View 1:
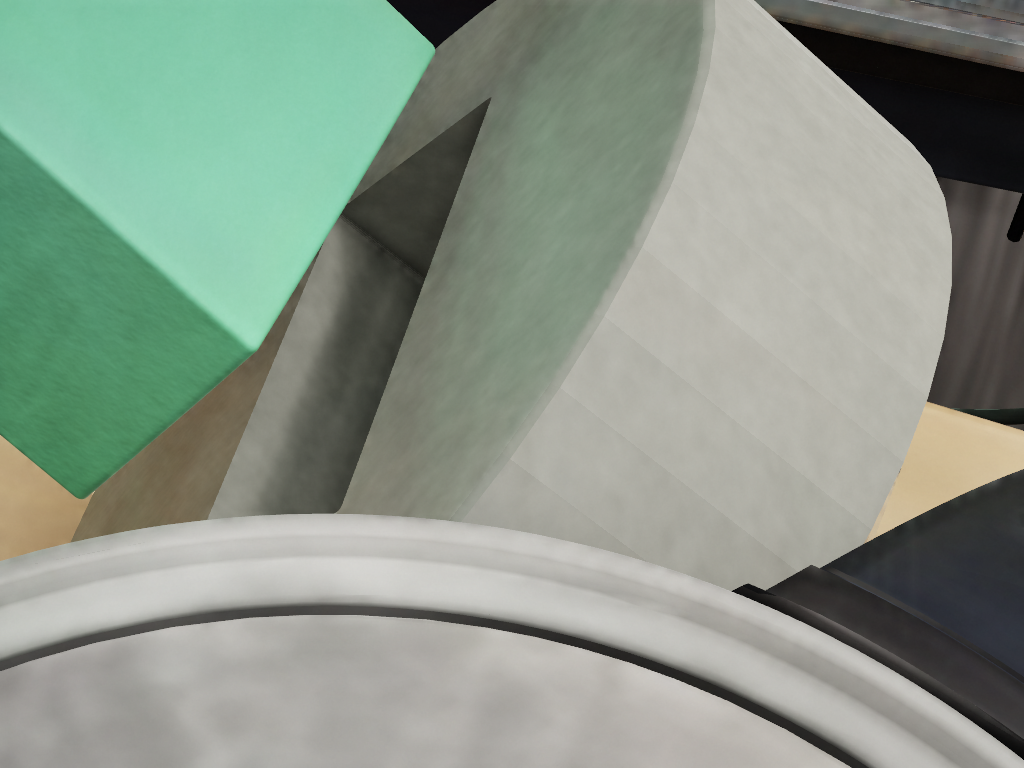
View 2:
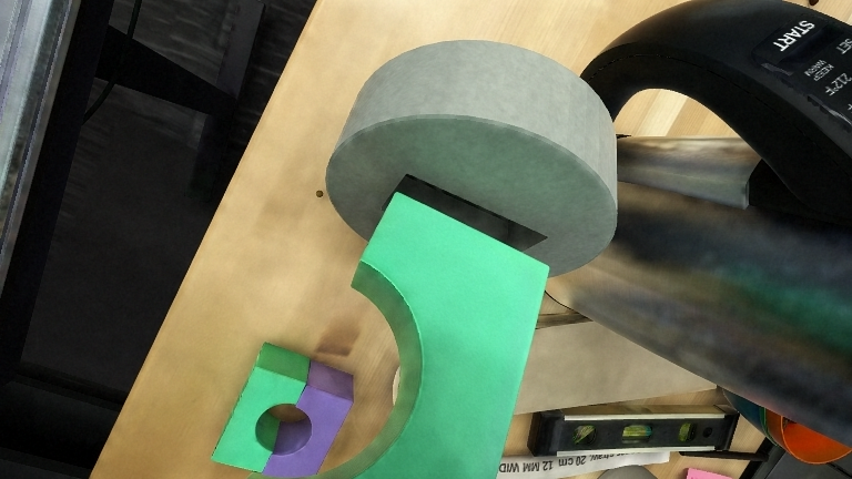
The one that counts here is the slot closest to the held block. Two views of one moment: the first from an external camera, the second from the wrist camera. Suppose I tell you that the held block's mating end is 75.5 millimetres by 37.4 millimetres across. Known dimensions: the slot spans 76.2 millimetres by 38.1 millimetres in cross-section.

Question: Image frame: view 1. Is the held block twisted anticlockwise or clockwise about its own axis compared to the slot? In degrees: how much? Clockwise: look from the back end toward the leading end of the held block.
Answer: 8° anticlockwise
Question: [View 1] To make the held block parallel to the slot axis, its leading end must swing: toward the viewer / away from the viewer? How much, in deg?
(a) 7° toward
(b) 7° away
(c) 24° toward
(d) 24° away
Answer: b
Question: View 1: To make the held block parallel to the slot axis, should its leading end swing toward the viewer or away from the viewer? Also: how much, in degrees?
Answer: 7° away
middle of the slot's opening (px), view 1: (337, 342)
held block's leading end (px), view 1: (273, 263)
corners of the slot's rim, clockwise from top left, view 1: (336, 212), (494, 92), (340, 509), (167, 613)
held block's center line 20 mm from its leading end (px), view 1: (157, 159)
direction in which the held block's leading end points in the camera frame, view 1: [0.72, 0.65, 0.25]
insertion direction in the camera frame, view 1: [0.74, 0.57, 0.37]
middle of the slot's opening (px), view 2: (461, 223)
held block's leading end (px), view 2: (460, 244)
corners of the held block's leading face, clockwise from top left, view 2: (396, 188), (550, 266), (512, 289), (381, 225)
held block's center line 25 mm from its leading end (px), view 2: (441, 290)
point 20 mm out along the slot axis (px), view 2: (454, 258)
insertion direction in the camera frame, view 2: [0.22, -0.86, 0.47]
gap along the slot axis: 14.4 mm
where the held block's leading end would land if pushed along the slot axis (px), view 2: (465, 219)
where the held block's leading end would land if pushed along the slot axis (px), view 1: (358, 326)
